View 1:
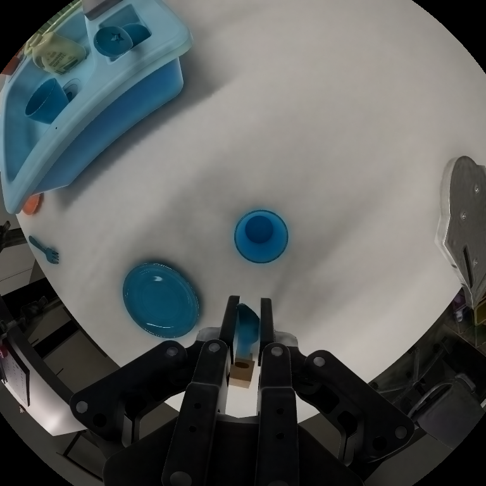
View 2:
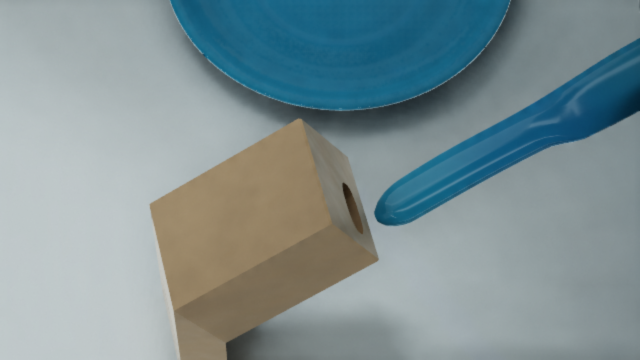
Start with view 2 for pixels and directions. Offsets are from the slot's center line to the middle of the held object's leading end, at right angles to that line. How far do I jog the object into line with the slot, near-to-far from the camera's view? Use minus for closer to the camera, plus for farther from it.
-7.6 mm
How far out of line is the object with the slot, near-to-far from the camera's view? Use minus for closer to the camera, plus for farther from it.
+7.6 mm
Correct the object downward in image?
No
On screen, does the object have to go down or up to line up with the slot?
Up
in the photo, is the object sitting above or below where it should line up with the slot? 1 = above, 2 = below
2
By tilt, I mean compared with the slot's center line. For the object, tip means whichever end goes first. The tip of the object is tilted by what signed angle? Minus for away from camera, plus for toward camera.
-3°
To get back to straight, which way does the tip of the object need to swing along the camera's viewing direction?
Toward the camera
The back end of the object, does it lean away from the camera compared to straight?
No
